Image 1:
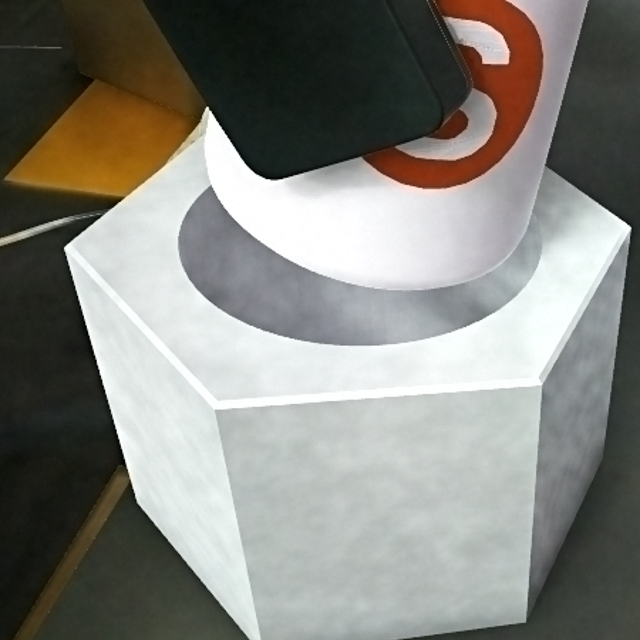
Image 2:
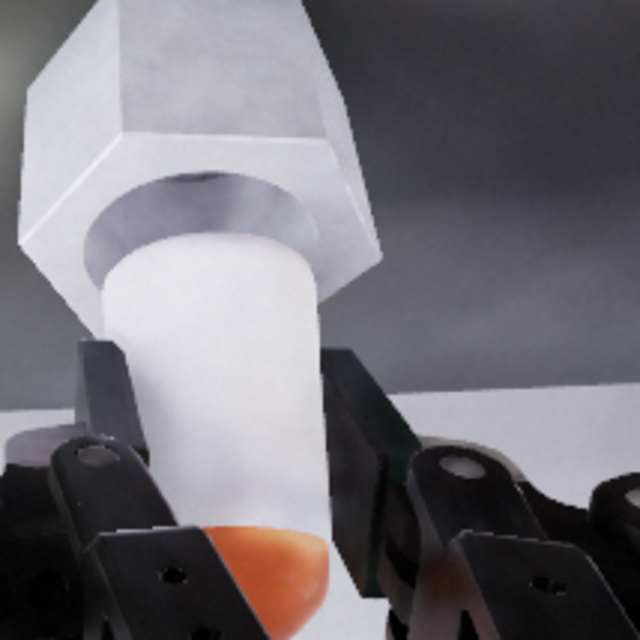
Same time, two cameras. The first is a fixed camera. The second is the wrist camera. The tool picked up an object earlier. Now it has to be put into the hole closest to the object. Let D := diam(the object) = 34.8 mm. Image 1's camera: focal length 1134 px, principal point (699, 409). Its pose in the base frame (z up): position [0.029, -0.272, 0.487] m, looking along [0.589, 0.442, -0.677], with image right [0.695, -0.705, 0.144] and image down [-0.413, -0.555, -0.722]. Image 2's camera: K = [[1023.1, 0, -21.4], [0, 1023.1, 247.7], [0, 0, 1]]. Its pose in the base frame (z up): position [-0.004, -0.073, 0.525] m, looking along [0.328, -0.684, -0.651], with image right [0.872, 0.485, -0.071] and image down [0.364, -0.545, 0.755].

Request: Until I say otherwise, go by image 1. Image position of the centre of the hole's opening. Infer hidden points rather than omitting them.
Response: (367, 232)
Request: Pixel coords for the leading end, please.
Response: (370, 197)
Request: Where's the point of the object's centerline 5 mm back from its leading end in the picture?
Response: (378, 161)
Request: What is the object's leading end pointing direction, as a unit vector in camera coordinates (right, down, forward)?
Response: [-0.37, 0.66, 0.65]
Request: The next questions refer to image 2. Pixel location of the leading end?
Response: (205, 274)
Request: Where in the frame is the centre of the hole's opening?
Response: (198, 253)
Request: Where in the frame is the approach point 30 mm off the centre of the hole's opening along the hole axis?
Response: (212, 401)
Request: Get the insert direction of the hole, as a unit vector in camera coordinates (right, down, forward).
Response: [0.07, -0.76, 0.65]
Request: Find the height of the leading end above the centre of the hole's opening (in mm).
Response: 4
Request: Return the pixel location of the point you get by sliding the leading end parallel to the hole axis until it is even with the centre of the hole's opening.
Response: (203, 254)
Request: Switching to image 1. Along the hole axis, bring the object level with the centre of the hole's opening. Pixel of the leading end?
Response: (372, 229)
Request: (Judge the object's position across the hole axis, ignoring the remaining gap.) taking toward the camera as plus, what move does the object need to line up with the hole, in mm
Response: +1 mm
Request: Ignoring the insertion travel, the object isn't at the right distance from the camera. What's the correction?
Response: Bring it closer to the camera.
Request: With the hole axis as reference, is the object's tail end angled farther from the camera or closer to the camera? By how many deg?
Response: 4° closer
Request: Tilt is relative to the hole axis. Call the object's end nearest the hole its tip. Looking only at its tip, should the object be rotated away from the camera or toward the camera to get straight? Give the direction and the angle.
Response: Toward the camera, 4°
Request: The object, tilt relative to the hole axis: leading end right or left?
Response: left
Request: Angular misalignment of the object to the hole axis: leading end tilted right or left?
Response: left
